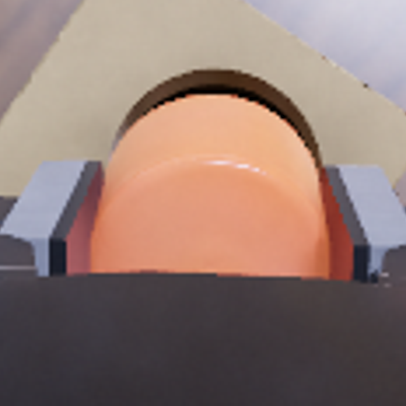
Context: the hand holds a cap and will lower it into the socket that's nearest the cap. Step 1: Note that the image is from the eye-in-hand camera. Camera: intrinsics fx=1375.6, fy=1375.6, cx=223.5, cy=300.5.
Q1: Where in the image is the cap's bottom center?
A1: [211, 200]
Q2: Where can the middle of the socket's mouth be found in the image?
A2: [215, 176]
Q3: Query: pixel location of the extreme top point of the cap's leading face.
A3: [211, 94]
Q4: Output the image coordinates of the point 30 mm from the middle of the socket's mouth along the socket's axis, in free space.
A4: [214, 153]
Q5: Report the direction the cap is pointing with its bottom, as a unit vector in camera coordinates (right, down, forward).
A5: [0.00, -0.39, 0.92]
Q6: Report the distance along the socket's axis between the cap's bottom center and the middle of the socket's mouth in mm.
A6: Can't tell exactly from nearly end-on: roughly 0 to 13 mm. A side view would help.
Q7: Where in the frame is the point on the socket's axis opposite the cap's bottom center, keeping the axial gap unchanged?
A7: [214, 170]
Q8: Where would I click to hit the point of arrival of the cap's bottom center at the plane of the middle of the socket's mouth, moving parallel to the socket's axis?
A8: [211, 205]
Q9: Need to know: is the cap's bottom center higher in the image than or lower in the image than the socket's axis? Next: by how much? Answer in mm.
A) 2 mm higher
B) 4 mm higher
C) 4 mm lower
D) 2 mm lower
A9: C
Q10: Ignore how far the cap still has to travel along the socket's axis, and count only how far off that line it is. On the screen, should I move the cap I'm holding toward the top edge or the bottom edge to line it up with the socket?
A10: top
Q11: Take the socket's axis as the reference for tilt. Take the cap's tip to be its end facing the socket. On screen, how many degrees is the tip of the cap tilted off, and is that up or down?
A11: 22°, up
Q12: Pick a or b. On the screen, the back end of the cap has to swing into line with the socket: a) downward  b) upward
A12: b
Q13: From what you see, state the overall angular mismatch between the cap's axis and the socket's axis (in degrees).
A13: 22
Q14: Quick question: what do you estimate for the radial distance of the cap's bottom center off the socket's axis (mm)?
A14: 4
